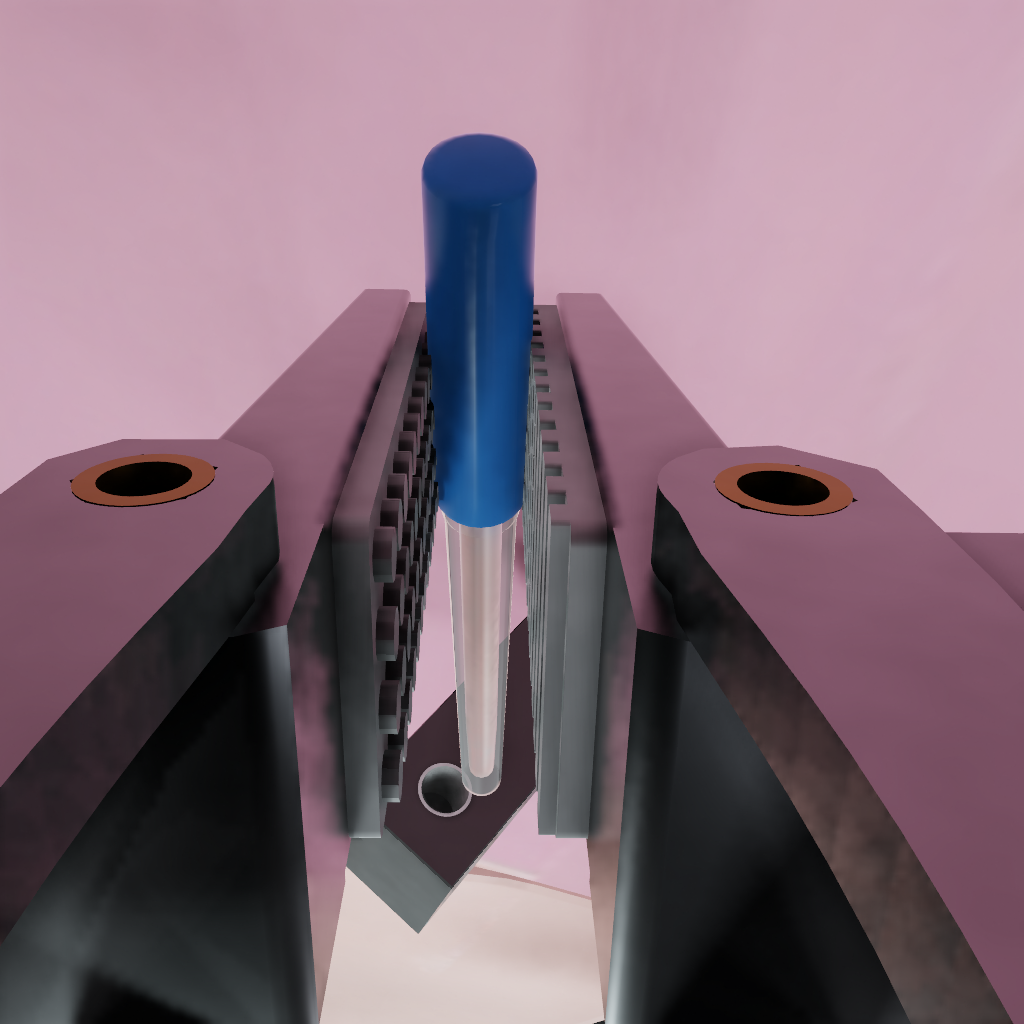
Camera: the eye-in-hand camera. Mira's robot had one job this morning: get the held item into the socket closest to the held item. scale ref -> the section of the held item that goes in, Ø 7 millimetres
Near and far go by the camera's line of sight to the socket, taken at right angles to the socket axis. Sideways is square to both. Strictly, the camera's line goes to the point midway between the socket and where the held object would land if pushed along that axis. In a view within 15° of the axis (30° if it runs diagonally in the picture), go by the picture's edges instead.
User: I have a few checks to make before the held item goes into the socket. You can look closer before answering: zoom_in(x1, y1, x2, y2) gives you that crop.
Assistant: zoom_in(350, 720, 610, 980)
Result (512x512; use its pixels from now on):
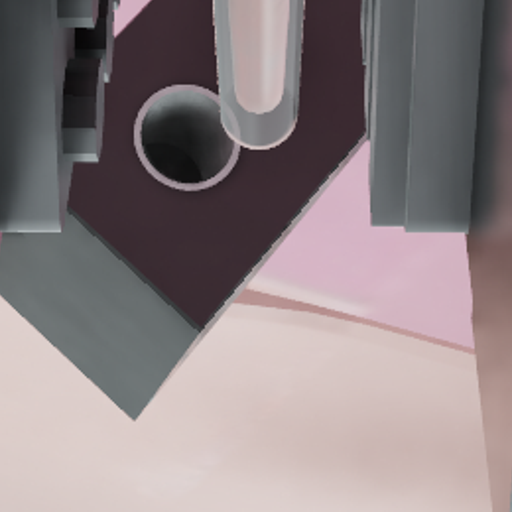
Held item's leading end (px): (259, 115)
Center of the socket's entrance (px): (187, 136)
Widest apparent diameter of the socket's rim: 96 px
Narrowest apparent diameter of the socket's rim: 90 px
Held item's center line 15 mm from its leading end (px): (258, 48)
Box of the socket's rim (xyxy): [140, 90, 234, 183]
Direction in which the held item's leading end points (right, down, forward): [-0.02, 0.58, 0.81]
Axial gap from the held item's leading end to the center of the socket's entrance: 32.1 mm
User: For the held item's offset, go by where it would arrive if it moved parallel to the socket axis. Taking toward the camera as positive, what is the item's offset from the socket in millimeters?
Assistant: 8.4 mm
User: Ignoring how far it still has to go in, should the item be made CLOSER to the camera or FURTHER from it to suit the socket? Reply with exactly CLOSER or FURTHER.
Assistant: FURTHER
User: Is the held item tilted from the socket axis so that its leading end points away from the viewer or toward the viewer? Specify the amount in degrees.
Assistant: Away, 6°
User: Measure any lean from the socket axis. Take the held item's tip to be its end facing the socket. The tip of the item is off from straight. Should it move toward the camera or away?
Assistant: toward
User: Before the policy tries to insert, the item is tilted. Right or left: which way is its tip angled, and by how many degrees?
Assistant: Right, 11 degrees
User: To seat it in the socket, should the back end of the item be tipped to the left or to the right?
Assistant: right
